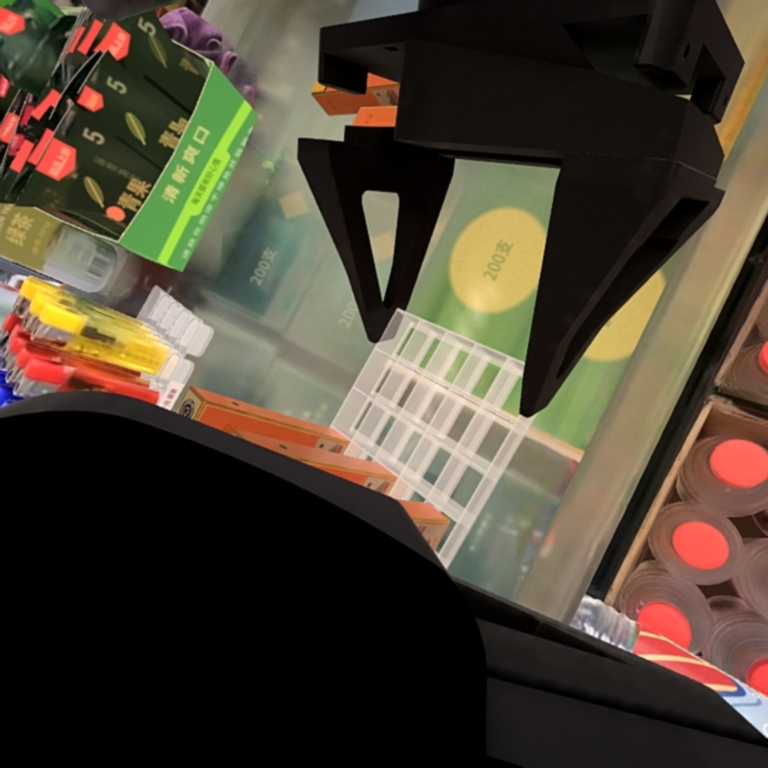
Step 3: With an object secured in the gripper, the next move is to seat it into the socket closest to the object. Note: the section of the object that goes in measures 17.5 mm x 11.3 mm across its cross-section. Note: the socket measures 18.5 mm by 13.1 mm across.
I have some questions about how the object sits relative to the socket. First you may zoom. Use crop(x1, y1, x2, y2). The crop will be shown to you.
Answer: crop(380, 490, 500, 610)
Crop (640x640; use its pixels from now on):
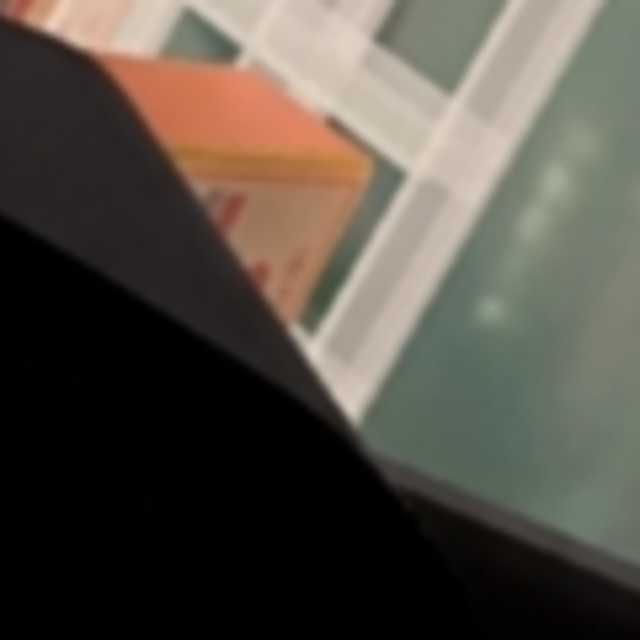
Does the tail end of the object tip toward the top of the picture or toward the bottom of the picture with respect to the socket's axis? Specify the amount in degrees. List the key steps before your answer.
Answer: Leading end at (254, 231)
10 mm back along its center line: (167, 229)
If it were straight, that would be at (182, 231)
The difference has a component of 2.2 px toward the top of the picture
At about 17.33 px/mm, that's 2.2 / 17.33 = 0.1 mm
Its tail end leans asin(0.1 / 10) = 1° that way, so its leading end points toward the bottom of the picture
Answer: 1° up
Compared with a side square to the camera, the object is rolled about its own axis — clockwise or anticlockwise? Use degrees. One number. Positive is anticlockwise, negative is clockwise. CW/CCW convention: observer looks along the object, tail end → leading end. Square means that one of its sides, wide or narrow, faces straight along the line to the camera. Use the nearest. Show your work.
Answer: Across its leading end, its midline runs from (193, 349) to (316, 112)
Square to the camera, that would run from (257, 377) to (252, 90)
So it's rolled about 33° clockwise
Answer: -33
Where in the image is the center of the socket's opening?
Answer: (257, 235)
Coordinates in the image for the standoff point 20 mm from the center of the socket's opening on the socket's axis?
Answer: (104, 237)
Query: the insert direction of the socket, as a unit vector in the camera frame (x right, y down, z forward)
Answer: [0.53, 0.28, 0.80]
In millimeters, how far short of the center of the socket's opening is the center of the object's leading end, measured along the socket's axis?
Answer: 1.0 mm
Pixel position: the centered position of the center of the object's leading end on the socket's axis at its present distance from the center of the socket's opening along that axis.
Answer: (250, 235)
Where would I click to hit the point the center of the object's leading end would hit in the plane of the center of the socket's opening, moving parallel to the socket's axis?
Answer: (261, 231)
